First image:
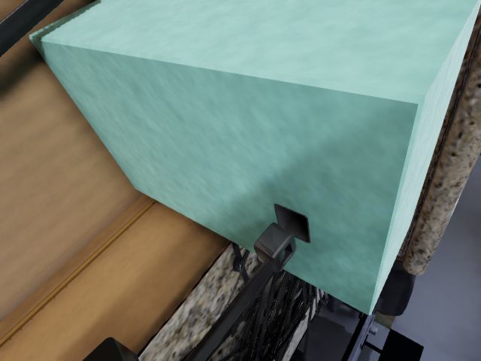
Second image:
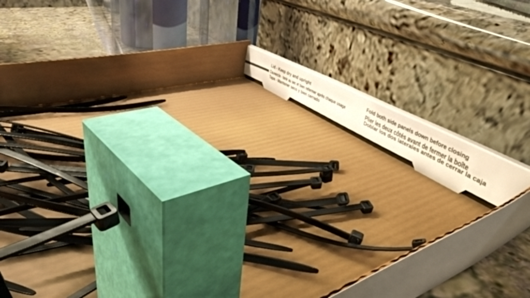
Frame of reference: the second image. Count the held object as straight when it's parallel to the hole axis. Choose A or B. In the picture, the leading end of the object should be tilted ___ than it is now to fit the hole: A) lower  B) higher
A
